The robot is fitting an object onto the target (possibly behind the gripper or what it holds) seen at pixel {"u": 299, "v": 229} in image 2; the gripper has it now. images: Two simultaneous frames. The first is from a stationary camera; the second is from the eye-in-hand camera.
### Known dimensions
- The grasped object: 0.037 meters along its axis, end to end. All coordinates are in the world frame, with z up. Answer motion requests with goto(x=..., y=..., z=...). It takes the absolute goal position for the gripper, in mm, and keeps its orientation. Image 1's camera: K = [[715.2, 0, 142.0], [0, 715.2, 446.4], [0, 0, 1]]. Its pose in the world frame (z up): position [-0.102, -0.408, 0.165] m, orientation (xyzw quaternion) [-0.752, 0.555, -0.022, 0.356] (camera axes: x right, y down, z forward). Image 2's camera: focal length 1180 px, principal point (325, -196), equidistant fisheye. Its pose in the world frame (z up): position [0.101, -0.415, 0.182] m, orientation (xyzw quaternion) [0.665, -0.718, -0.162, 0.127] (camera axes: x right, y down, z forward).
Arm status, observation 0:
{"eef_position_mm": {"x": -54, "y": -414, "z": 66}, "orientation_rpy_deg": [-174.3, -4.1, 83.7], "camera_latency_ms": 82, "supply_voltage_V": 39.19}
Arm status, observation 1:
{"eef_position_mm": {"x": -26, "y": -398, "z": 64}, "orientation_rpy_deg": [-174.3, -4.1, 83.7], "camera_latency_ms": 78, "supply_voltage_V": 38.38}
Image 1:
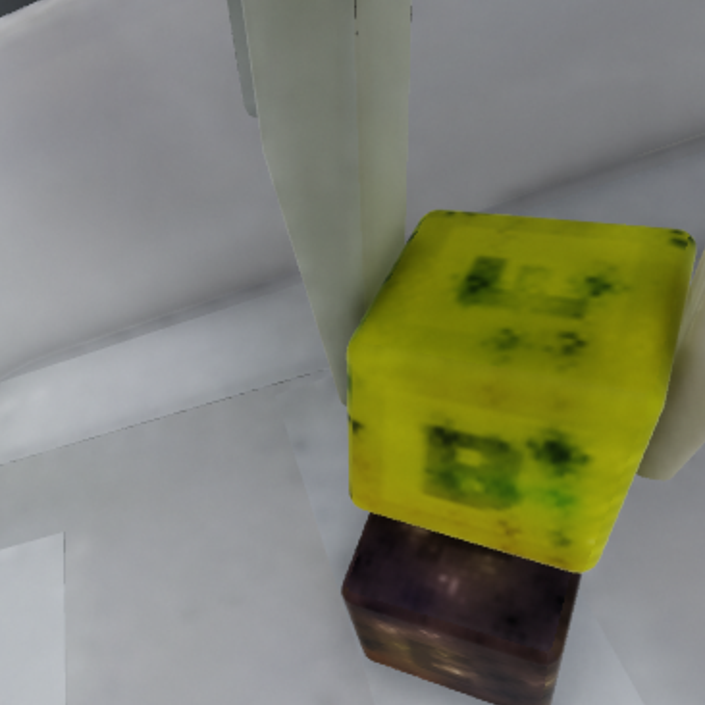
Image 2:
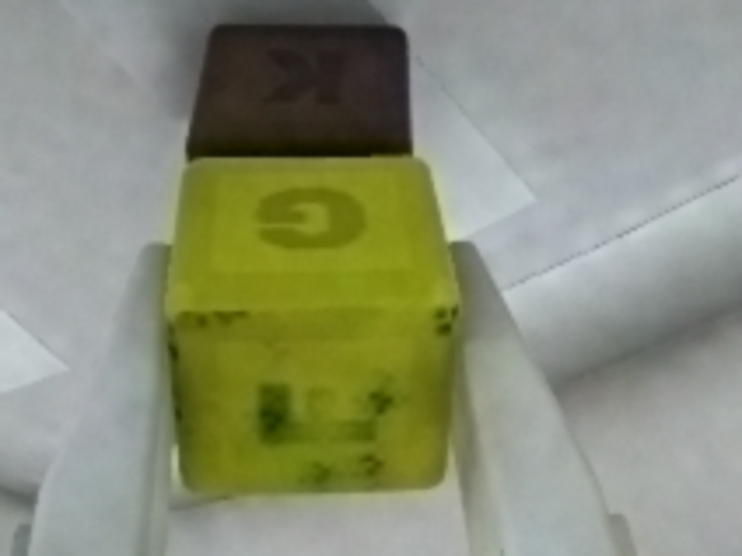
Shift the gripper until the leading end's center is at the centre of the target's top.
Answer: goto(x=-34, y=-396, z=51)
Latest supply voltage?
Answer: 38.38 V
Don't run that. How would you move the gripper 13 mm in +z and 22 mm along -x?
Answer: goto(x=-48, y=-398, z=77)
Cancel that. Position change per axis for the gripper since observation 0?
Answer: {"x": 28, "y": 16, "z": -2}
